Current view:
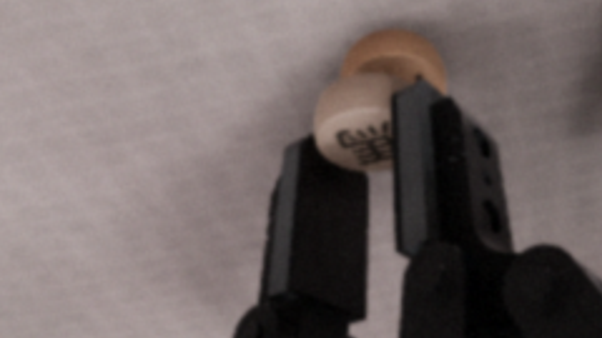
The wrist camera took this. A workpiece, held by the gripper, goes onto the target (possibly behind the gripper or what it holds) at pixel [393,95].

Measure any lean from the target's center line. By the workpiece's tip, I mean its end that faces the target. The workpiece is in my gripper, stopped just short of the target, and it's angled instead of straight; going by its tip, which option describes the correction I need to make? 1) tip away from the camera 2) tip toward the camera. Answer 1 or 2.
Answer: 1
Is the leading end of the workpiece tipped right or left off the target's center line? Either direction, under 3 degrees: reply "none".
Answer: none
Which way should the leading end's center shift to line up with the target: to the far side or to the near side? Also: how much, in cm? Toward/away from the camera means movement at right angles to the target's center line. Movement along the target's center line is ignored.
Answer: Far side, 0.07 cm
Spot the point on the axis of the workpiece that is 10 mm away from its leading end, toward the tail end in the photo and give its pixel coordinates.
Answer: [371, 142]
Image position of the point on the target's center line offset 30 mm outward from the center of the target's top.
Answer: [398, 192]
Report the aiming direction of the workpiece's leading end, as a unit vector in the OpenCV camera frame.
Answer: [-0.05, -0.79, 0.61]
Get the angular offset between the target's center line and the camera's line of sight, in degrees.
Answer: 40 degrees
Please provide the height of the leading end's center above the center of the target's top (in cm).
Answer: 0.42 cm
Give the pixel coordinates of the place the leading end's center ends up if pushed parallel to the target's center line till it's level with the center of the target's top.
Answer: [371, 94]
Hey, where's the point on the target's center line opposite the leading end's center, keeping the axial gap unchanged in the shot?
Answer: [394, 107]
